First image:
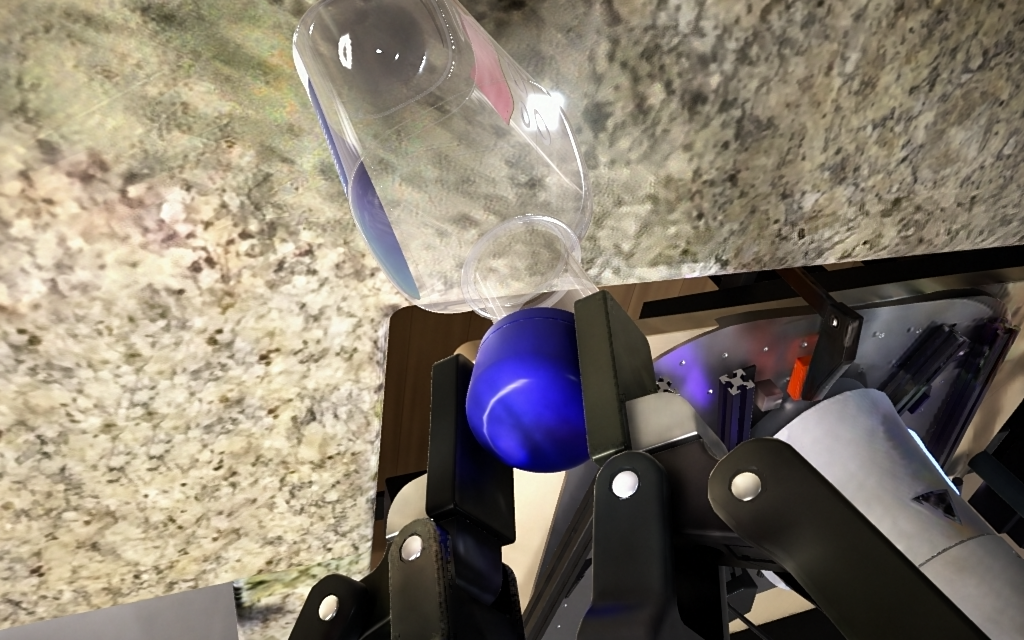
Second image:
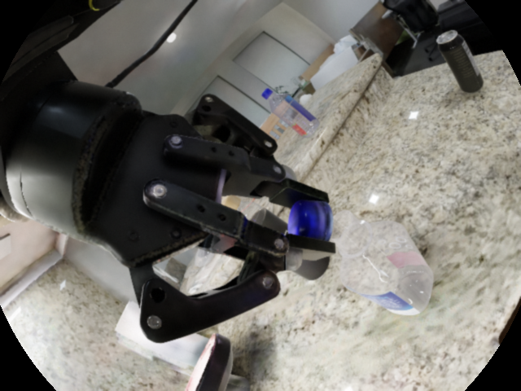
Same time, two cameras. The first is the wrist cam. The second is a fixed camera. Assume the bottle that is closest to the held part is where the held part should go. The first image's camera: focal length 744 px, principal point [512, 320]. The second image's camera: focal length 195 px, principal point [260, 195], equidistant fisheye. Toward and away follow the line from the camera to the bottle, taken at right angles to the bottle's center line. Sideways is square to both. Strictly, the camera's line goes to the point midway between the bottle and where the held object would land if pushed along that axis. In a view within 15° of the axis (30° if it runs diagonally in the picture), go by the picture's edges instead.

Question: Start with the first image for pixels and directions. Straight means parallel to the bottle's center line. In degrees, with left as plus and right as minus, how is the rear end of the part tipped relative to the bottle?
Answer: +22°
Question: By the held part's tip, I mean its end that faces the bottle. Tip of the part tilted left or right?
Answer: Right
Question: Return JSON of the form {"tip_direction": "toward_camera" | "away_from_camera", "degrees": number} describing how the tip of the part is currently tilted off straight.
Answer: {"tip_direction": "away_from_camera", "degrees": 19}
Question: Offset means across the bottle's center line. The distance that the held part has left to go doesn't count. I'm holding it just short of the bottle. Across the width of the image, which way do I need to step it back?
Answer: To the right.
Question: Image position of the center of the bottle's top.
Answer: [554, 322]
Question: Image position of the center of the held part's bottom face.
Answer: [547, 365]
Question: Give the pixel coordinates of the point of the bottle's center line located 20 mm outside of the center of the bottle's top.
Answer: [590, 380]
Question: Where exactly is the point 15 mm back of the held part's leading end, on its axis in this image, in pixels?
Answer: [539, 410]
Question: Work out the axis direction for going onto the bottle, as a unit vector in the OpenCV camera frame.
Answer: [-0.34, -0.62, 0.71]
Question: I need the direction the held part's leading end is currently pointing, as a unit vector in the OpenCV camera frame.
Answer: [0.14, -0.55, 0.82]
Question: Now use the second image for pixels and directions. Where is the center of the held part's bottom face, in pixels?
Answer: [322, 224]
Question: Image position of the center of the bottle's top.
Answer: [338, 225]
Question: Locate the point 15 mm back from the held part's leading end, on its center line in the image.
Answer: [301, 223]
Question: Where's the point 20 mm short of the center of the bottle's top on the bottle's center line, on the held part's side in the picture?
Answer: [320, 210]
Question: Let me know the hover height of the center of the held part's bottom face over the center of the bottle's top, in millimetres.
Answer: 12.8
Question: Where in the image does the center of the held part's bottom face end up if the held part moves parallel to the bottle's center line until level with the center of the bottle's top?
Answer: [333, 233]
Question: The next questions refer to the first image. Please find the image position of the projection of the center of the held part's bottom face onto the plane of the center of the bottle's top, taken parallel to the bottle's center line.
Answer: [526, 328]
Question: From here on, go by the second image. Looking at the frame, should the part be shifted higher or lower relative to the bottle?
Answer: Higher
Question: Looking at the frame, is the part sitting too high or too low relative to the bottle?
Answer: Too low
